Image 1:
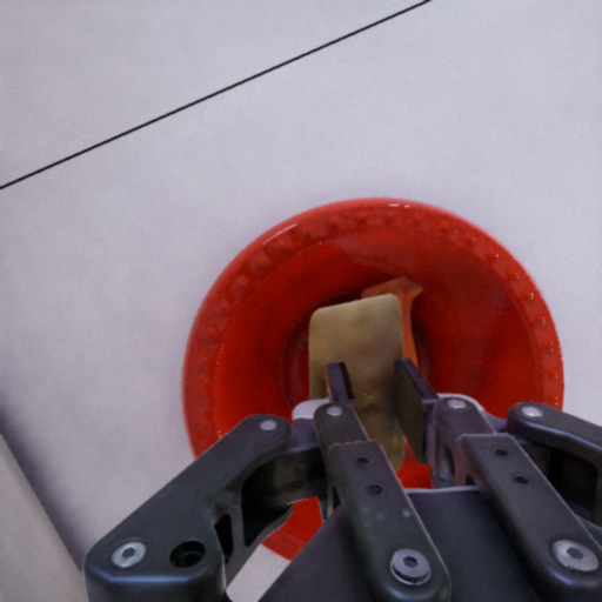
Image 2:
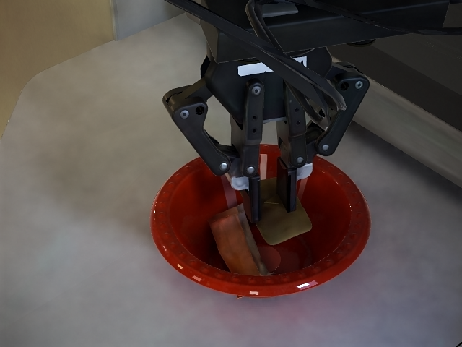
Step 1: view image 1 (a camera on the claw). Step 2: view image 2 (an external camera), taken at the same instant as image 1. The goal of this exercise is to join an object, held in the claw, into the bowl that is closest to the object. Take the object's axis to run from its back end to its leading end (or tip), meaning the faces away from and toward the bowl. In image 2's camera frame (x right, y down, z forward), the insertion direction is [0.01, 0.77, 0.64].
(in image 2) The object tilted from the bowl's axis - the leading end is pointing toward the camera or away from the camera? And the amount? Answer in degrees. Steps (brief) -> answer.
Leading end at (275, 210)
10 mm back along its center line: (275, 199)
If it were straight, that would be at (275, 199)
The difference has a component of 0.2 px away from the camera
At about 0.98 px/mm, that's 0.2 / 0.98 = 0.2 mm
Its back end leans asin(0.2 / 10) = 1° that way, so its leading end points toward the camera
So: toward, 1°
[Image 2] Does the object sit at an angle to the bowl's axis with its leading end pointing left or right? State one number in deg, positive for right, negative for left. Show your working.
Leading end at (275, 210)
10 mm back along its center line: (275, 199)
If it were straight, that would be at (275, 199)
The difference has a component of 0.3 px left
At about 1.48 px/mm, that's 0.3 / 1.48 = 0.2 mm
Its back end leans asin(0.2 / 10) = 1° that way, so its leading end points right
So: 1
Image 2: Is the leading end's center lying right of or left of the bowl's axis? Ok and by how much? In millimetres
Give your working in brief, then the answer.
Leading end at (275, 210), bowl at (260, 210)
Gap along the axis ≈ 1.0 mm
Pushed straight in, it lands at (275, 211)
Its miss has a component of 15.1 px right
Scale that way ≈ 1.46 px/mm
Offset = 15.1 / 1.46 = 10.3 mm
So: right, 10.3 mm
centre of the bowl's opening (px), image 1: (380, 394)
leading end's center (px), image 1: (356, 385)
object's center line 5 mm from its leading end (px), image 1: (359, 388)
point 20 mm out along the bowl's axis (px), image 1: (395, 410)
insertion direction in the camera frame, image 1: [-0.07, -0.07, 1.00]
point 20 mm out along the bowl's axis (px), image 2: (260, 188)
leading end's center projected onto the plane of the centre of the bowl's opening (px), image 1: (355, 384)
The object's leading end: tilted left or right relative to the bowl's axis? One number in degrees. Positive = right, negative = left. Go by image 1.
-1
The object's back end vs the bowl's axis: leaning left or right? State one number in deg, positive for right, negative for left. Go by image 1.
1
